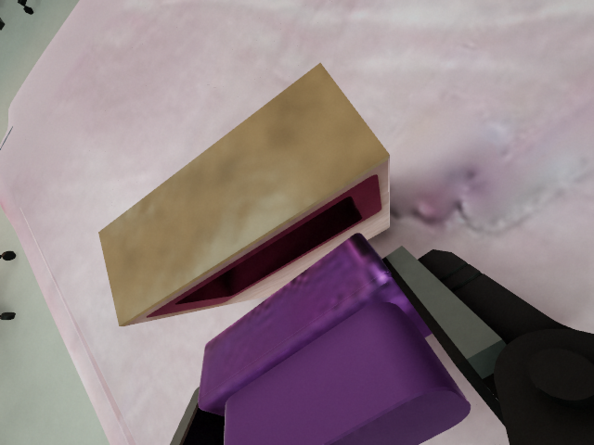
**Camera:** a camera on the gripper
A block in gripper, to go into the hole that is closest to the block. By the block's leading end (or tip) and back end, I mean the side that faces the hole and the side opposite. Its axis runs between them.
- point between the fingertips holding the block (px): (312, 345)
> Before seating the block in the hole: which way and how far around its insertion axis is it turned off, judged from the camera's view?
counterclockwise 3°
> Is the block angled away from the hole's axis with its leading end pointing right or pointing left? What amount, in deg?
right, 9 degrees
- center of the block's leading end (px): (304, 314)
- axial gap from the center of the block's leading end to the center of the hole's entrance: 0.021 m
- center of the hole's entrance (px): (276, 257)
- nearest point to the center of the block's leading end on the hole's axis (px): (303, 314)
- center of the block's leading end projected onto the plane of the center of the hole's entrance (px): (278, 259)
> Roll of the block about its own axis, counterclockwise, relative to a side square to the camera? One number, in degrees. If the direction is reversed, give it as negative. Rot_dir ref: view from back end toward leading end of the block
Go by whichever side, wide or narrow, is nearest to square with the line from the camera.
28
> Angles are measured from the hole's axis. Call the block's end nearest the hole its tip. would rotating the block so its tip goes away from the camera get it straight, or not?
no
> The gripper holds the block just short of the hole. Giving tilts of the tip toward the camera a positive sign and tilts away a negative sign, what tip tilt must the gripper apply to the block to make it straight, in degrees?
+38°
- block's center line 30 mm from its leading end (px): (332, 417)
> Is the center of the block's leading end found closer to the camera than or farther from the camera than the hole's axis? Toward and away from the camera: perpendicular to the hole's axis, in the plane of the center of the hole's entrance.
farther
